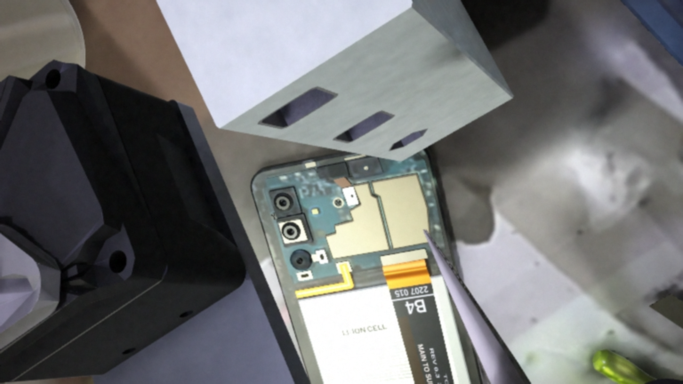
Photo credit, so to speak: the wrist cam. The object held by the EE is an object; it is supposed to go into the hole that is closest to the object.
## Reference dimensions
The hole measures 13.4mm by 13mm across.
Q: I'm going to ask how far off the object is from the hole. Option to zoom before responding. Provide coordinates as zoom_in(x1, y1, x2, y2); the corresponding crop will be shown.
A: zoom_in(280, 10, 640, 370)
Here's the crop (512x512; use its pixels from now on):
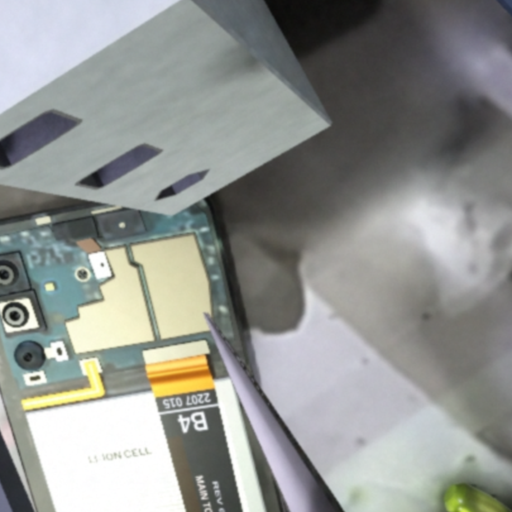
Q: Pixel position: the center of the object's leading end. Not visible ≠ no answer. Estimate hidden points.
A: (205, 312)
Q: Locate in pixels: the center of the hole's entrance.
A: (119, 167)
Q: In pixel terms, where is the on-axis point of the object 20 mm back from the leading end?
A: (261, 414)
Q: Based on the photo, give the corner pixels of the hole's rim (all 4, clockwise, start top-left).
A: (76, 183), (140, 144), (161, 152), (100, 188)
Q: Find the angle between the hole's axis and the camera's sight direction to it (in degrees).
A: 76.7
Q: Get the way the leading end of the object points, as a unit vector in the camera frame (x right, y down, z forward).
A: [-0.46, -0.86, 0.21]
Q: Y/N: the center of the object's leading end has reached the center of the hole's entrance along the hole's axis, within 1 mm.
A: No
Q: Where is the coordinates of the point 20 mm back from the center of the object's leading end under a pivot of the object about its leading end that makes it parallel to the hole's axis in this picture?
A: (259, 416)
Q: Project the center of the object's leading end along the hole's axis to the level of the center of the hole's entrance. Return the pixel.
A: (126, 160)
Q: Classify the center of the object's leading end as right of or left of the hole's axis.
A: Right
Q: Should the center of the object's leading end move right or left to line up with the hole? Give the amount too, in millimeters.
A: 1.7 mm left
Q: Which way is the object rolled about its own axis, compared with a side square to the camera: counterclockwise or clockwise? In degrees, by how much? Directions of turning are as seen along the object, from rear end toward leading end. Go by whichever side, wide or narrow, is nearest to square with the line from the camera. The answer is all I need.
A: 7.4° counterclockwise
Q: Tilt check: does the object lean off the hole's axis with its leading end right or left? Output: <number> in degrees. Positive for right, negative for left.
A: -1.5
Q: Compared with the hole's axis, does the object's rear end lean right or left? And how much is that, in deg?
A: 1.5° right
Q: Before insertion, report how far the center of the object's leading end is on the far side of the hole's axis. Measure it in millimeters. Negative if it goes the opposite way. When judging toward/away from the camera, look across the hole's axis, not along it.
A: -2.0
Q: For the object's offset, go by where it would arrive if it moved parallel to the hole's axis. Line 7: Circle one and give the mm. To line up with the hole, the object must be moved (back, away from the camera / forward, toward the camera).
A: Back, away from the camera, 2.0 mm
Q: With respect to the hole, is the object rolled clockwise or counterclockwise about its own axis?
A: Clockwise
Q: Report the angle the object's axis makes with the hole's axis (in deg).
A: 2.7
